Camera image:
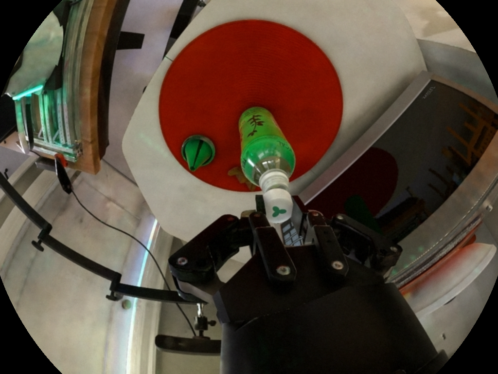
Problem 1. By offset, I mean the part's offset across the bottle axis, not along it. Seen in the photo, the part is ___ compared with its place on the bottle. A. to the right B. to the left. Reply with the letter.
B
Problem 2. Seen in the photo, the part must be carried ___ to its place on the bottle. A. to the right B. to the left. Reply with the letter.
A
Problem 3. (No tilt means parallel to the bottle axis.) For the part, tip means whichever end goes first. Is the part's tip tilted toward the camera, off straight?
No.
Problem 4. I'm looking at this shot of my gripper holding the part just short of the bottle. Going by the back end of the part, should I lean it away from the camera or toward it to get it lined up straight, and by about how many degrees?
Away from the camera, 9.4°
